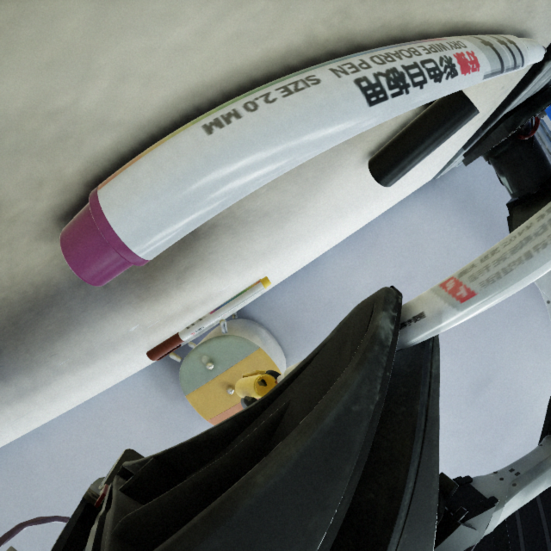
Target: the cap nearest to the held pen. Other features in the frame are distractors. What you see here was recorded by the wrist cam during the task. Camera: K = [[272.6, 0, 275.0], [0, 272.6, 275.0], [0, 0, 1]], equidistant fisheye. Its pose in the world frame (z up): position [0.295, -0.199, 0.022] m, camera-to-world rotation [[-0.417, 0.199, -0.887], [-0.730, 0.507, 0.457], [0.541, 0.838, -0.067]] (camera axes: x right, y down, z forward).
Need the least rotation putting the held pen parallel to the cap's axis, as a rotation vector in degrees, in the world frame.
[1, -1, 13]

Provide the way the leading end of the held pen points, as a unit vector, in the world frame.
[-0.34, 0.94, 0.10]

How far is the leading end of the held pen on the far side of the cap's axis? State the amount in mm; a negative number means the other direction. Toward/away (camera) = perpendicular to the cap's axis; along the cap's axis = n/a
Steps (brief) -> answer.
Leading end at (275, 382), cap at (265, 385)
Gap along the axis ≈ 6.6 mm
Pushed straight in, it lands at (271, 383)
Its miss has a component of 5.6 px farther from the camera
Scale that way ≈ 2.16 px/mm
Offset = 5.6 / 2.16 = 2.6 mm
So: 2.6

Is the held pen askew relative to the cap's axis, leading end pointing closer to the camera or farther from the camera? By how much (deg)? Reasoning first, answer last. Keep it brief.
Leading end at (275, 382)
50 mm back along its center line: (362, 347)
If it were straight, that would be at (339, 370)
The difference has a component of 30.3 px farther from the camera
At about 3.0 px/mm, that's 30.3 / 3.0 = 10.1 mm
Its rear end leans asin(10.1 / 50) = 12° that way, so its leading end points closer to the camera
So: 12° closer

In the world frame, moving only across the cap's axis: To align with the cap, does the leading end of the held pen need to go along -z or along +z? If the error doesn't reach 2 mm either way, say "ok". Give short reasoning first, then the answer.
Move down in the image ≈ 0.9 mm, along [0.46, 0.18, 0.87]
Move farther from the camera ≈ -2.6 mm, along [-0.70, -0.52, 0.48]
z: 0.9 × 0.87 + -2.6 × 0.48 = -0.5 mm
So: ok

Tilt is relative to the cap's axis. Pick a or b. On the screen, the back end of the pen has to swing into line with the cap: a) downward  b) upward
a

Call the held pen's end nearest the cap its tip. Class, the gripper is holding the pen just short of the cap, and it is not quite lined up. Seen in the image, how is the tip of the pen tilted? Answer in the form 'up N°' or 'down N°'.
down 6°

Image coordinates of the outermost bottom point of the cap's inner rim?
(267, 396)

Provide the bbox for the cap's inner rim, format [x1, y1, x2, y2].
[255, 375, 275, 396]

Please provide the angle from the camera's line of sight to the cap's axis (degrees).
17

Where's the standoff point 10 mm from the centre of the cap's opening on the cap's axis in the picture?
(273, 384)

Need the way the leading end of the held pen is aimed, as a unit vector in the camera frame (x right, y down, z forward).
[-0.49, 0.49, 0.72]
